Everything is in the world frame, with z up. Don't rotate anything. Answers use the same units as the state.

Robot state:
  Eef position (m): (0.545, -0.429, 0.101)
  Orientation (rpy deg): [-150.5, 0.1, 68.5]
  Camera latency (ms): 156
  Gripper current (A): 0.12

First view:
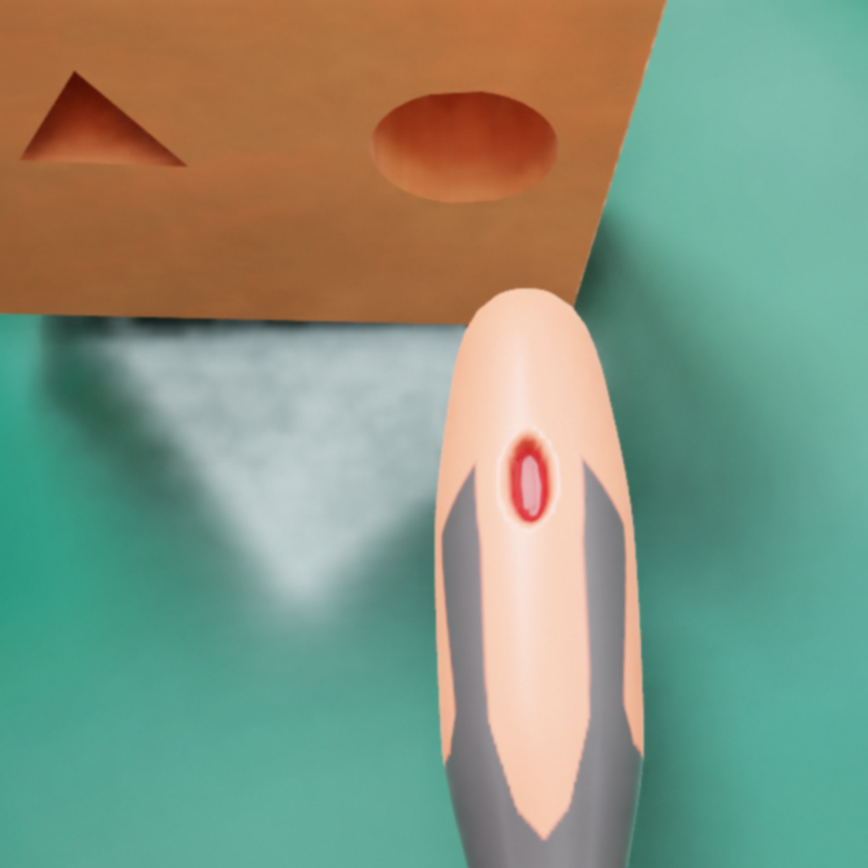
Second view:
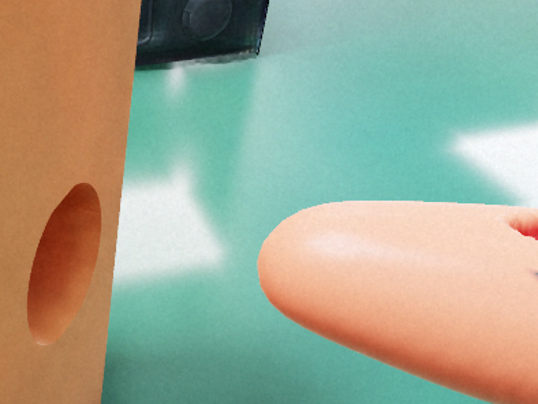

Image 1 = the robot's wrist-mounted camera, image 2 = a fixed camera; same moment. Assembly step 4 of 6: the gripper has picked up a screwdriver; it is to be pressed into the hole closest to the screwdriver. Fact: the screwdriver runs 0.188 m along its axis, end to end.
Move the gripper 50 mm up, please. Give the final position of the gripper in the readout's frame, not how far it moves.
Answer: (0.545, -0.429, 0.151)
